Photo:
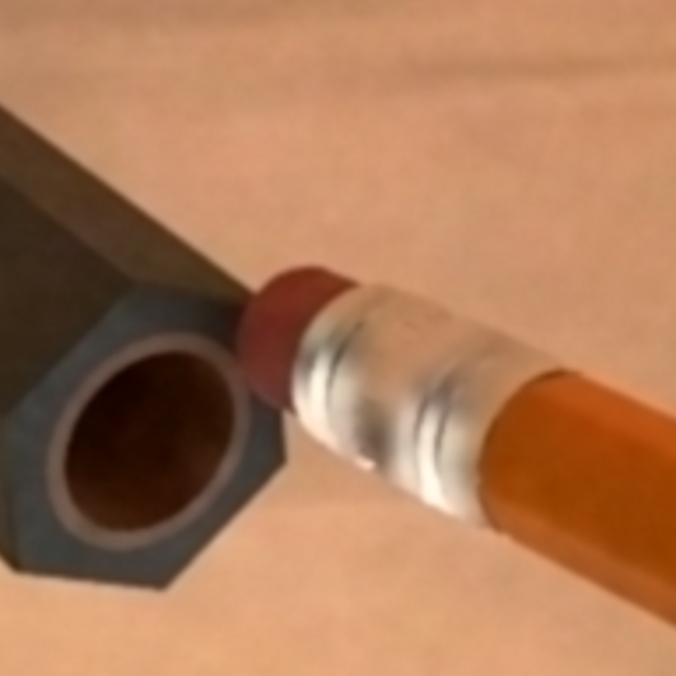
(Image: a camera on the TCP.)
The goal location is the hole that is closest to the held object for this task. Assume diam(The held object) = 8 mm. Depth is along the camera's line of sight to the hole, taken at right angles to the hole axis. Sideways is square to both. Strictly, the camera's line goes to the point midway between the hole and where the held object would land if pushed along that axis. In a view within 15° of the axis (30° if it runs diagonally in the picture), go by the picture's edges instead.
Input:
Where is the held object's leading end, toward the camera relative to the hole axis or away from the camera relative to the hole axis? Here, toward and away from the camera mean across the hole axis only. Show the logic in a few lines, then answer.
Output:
Leading end at [288, 329], hole at [150, 441]
Gap along the axis ≈ 1.6 mm
Pushed straight in, it lands at [270, 316]
Its miss has a component of 16.3 px away from the camera
Scale that way ≈ 15.92 px/mm
Offset = 16.3 / 15.92 = 1.0 mm
Final answer: Away

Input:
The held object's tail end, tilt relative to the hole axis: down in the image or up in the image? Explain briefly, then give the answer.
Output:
Leading end at [288, 329]
20 mm back along its center line: [572, 469]
If it were straight, that would be at [549, 523]
The difference has a component of 56.8 px up in the image
At about 24.13 px/mm, that's 56.8 / 24.13 = 2.4 mm
Its tail end leans asin(2.4 / 20) = 7° that way, so its leading end points down in the image
Final answer: Up

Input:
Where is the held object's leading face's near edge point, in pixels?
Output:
[245, 294]

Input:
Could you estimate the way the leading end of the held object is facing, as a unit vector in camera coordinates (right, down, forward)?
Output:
[-0.62, -0.20, 0.76]

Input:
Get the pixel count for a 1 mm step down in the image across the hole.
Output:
21.9

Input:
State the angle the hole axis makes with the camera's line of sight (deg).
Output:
42
